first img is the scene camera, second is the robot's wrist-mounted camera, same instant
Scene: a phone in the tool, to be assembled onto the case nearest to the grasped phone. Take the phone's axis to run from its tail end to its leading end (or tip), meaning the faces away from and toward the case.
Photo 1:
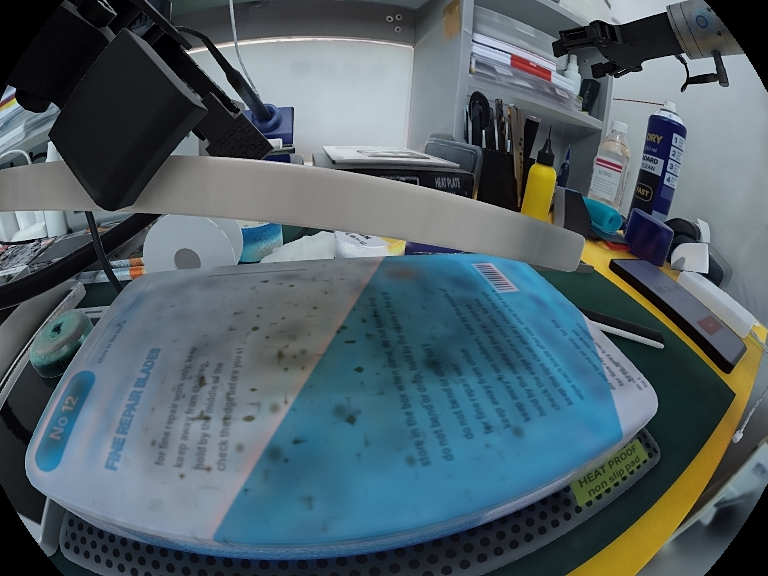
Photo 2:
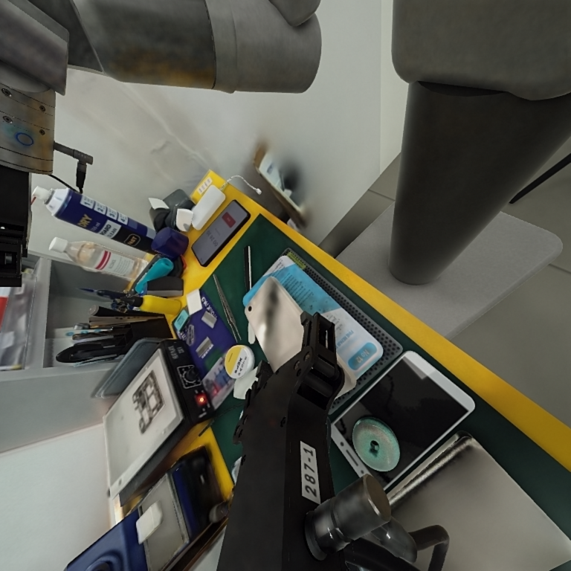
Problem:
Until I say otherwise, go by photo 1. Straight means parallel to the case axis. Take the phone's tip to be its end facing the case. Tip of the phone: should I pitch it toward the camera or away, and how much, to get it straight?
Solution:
Away, 9°
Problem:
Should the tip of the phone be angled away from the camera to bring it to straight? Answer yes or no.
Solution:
yes
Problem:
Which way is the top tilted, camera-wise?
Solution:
Away from the camera.
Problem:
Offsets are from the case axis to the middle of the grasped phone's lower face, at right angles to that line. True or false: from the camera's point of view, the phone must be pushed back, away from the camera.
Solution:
False
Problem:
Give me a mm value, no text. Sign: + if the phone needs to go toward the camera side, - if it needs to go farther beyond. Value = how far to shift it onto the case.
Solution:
13.0
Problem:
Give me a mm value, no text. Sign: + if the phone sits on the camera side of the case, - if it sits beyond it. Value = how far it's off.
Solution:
-13.0
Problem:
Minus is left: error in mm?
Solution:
-17.0 mm
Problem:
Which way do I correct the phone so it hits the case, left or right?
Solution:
right
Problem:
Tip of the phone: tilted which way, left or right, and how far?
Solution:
11° to the left
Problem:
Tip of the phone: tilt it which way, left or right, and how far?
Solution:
11° to the right
